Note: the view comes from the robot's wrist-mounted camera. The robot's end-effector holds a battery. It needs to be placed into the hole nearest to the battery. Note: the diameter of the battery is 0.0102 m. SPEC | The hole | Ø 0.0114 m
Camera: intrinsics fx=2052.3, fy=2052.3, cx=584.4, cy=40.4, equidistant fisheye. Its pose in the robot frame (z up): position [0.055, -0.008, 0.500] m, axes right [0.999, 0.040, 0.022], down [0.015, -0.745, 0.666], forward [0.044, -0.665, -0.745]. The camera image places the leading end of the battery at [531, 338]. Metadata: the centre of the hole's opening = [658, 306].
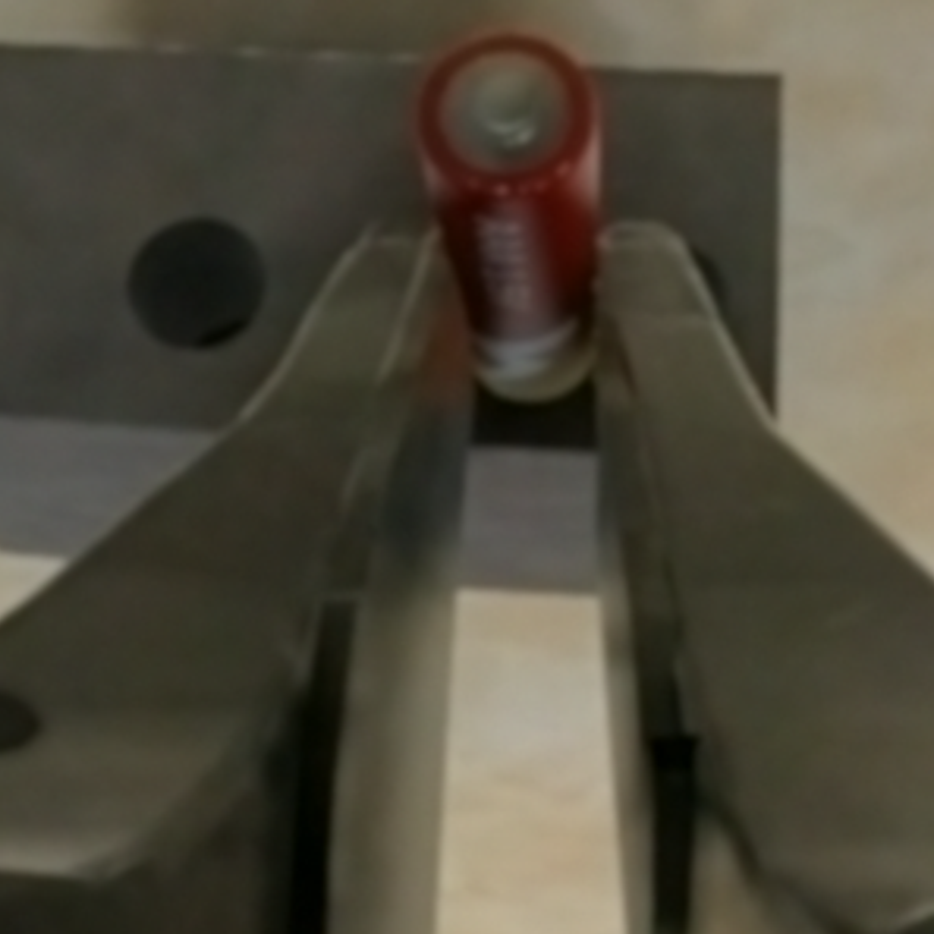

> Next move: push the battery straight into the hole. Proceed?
No. Swing the battery's tail end 3.8 degrees away from the viewer, pivoting on its leading end. Shift the battery 10 mm to the right and 3 mm away from the viewer. Then slide it straight in.

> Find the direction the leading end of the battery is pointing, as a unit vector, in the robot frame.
[0.06, -0.92, -0.39]

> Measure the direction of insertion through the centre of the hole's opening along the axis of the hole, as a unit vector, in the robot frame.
[0.06, -0.94, -0.32]
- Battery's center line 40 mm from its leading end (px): [508, 132]
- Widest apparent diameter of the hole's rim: 147 px
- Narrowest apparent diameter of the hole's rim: 135 px
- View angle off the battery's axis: 17.3 degrees
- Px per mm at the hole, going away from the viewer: 11.9
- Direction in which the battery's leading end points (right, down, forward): [0.01, 0.43, 0.90]
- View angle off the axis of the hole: 21.9 degrees
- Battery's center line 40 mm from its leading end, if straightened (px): [504, 90]
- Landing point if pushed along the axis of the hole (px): [533, 352]
